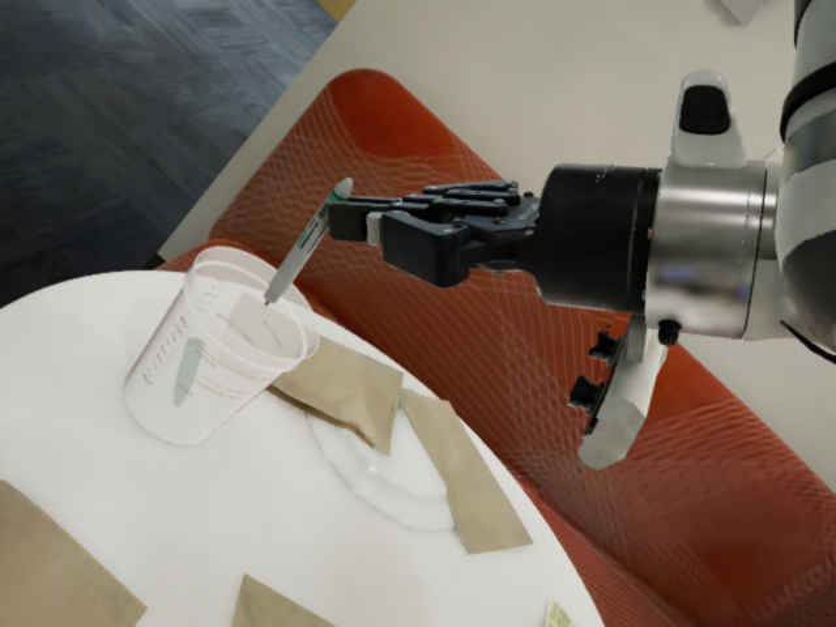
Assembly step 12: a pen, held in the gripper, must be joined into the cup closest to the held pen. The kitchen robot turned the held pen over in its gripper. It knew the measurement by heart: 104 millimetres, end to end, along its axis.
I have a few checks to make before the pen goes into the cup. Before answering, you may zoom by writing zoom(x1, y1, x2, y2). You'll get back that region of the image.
zoom(170, 150, 400, 380)
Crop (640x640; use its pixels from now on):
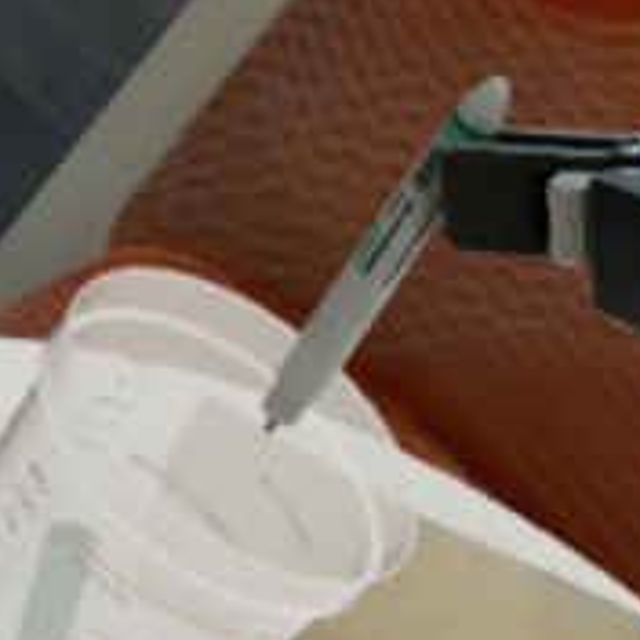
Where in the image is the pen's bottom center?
[266, 432]
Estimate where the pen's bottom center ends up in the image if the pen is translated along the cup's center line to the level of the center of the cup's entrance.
[265, 433]
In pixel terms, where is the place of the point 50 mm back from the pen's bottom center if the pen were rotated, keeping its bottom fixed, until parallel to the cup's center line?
[397, 283]
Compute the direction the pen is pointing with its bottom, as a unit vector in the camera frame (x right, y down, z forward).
[-0.55, 0.69, 0.46]
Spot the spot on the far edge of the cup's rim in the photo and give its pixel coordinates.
[315, 348]
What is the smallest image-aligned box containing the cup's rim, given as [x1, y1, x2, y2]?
[71, 271, 413, 578]
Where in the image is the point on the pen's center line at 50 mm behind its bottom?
[374, 271]
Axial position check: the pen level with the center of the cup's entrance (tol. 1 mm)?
yes
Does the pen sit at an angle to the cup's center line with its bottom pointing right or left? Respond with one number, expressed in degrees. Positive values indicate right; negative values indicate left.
6.3
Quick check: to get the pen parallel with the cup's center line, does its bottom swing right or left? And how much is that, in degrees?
left, 6.3°
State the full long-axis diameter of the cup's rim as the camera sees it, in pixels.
409 px
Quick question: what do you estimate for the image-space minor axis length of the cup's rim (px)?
209 px
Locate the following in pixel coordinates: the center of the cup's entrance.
[250, 421]
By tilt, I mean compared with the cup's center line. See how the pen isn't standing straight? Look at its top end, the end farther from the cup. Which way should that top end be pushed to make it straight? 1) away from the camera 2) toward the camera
1
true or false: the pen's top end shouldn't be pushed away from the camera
false
